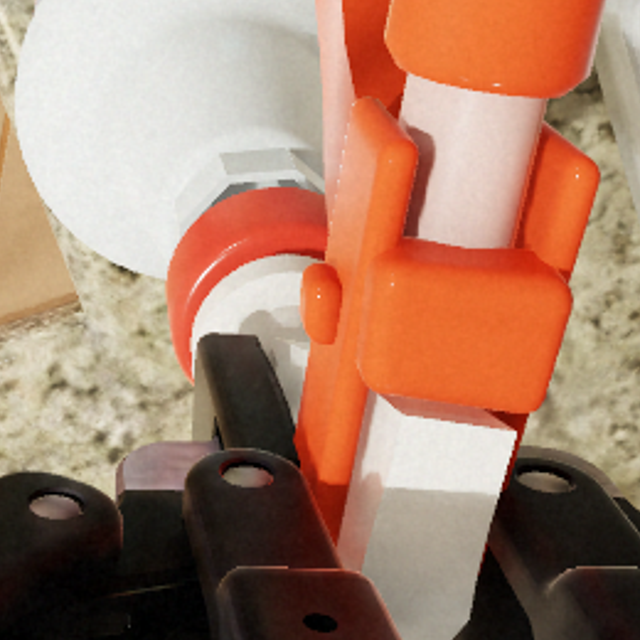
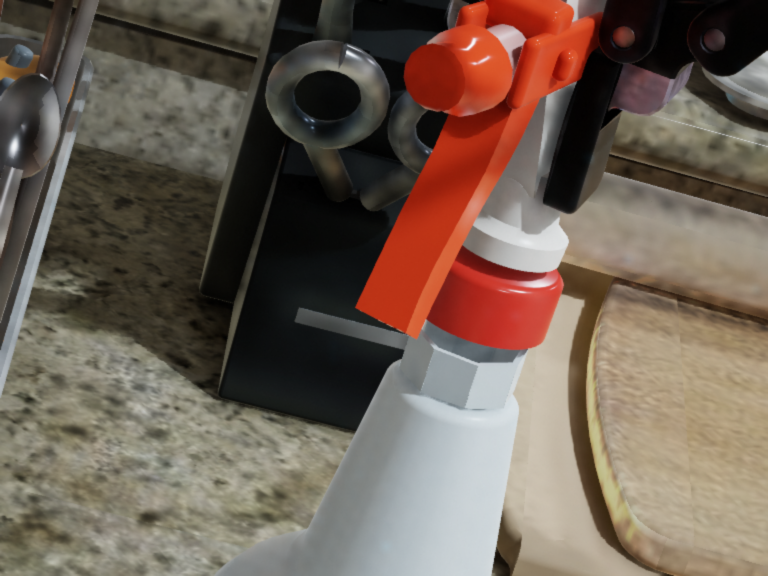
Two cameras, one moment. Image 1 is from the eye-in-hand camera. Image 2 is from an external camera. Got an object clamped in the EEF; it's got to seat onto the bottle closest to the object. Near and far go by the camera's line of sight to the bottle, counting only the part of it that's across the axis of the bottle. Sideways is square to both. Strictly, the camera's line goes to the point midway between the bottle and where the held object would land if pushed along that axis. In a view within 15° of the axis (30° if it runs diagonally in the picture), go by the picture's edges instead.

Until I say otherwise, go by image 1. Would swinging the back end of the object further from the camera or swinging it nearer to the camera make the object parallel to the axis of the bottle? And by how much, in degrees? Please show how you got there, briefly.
If it were straight, the object would be seen about 25° from end-on
It's seen about 27° from end-on
Its back end leans 27 - 25 = 2° further from the camera, so its leading end points nearer to the camera
Answer: Nearer, 2°

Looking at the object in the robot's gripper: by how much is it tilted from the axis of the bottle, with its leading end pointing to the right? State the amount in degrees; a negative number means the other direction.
1

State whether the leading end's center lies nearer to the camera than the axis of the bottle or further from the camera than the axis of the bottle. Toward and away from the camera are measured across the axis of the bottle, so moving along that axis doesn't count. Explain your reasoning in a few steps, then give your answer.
Image 1: leading end at [273, 286], bottle at [263, 250]
Image 2: leading end at [477, 313], bottle at [470, 336]
Let g be the gap along the axis, d the offset away from image 1's camera, and s the offset to the right in image 1
s ≈ -0.5 mm
In image 1 it looks 5.7 mm out along the axis: 0.39 g + 0.92 d = 5.7
In image 2 it looks 5.4 mm out along the axis: 0.9 g + 0.42 d - 0.07 s = 5.4
Solving: g = 3.8 mm, d = 4.6 mm
Answer: Further
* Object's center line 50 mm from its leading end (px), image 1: [328, 467]
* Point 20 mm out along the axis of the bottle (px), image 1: [282, 302]
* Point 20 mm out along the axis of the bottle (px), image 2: [495, 260]
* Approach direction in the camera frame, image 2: [-0.27, 0.87, 0.42]
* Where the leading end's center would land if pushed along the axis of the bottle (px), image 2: [472, 328]
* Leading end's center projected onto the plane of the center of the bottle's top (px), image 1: [269, 276]
